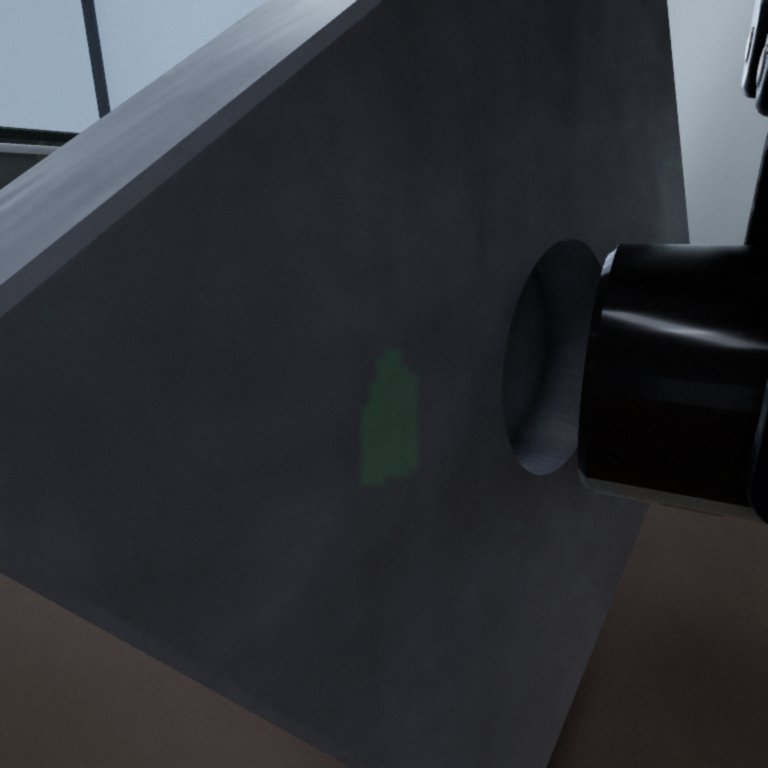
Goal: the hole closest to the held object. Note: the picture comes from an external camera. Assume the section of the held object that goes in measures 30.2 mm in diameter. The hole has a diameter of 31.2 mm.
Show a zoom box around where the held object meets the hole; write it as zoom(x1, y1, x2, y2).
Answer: zoom(298, 190, 768, 660)
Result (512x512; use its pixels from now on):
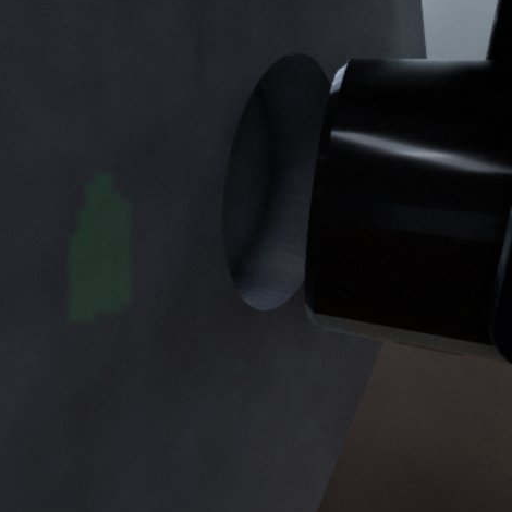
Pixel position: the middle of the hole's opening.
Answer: [289, 184]
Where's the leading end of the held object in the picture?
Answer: [327, 194]
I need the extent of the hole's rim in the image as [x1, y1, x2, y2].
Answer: [222, 53, 338, 309]
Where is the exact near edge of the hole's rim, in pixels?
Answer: [225, 176]
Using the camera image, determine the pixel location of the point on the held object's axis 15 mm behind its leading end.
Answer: [480, 209]
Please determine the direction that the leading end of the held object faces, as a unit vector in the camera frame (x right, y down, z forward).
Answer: [-0.89, -0.12, 0.44]
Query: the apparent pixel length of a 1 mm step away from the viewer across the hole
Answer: 3.5
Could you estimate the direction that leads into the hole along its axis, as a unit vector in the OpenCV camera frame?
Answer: [-0.74, -0.15, 0.65]
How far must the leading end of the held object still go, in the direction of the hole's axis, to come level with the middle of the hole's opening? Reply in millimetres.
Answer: 5.5 mm
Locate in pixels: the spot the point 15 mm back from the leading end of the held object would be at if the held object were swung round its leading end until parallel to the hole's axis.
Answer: [478, 214]
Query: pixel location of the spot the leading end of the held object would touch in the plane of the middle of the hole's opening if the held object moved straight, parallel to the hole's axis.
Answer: [282, 188]
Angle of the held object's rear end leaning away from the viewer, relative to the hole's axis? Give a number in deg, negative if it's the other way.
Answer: +15
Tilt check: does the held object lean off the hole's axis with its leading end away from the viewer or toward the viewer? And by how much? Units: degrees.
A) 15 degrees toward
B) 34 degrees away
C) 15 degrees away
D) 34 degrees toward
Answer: A
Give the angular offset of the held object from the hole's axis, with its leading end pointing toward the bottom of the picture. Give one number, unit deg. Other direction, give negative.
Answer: +2
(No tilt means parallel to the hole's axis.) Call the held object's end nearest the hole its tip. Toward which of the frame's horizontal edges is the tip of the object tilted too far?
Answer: Toward the bottom edge
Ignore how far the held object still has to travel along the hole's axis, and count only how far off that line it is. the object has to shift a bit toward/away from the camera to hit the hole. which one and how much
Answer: away, 1.7 mm
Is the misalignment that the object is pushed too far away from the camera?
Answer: No
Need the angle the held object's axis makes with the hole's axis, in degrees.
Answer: 15 degrees
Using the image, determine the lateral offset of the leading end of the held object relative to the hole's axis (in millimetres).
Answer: 1.8 mm
